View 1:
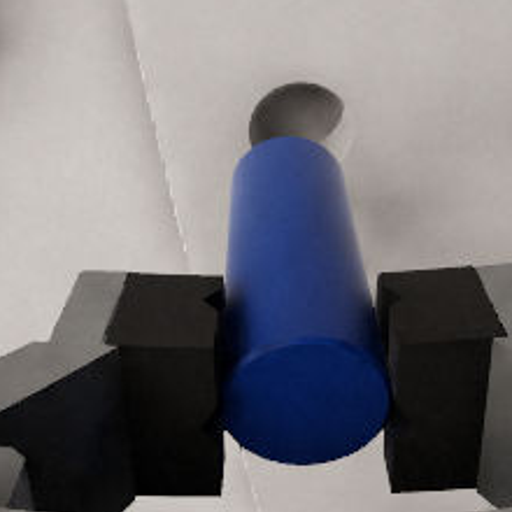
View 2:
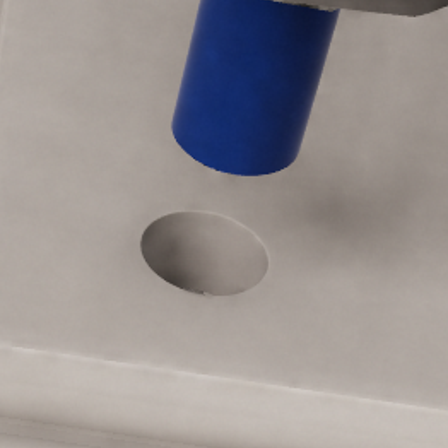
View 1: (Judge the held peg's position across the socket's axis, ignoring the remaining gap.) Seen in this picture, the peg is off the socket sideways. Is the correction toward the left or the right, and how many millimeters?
Toward the right, 2.9 mm
